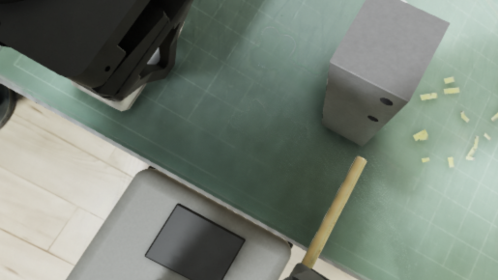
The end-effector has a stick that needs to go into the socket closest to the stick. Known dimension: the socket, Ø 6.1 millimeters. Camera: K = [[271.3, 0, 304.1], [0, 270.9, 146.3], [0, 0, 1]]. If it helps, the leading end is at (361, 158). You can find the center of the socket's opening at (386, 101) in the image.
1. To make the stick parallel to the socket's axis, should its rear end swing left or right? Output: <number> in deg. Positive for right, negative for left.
-1

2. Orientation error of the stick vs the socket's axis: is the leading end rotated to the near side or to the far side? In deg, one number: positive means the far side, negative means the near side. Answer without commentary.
1

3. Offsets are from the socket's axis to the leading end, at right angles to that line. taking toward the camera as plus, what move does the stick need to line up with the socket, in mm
+8.4 mm

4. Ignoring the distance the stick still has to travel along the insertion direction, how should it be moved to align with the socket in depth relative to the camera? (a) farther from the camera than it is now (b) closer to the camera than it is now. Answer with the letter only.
b
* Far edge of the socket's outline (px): (385, 104)
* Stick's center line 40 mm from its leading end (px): (320, 238)
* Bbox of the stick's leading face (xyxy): [356, 155, 367, 161]
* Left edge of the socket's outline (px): (379, 98)
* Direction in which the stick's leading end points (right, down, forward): [0.48, -0.86, 0.17]
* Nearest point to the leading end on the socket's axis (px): (359, 152)
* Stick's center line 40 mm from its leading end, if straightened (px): (319, 237)
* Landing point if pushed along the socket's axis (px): (387, 110)
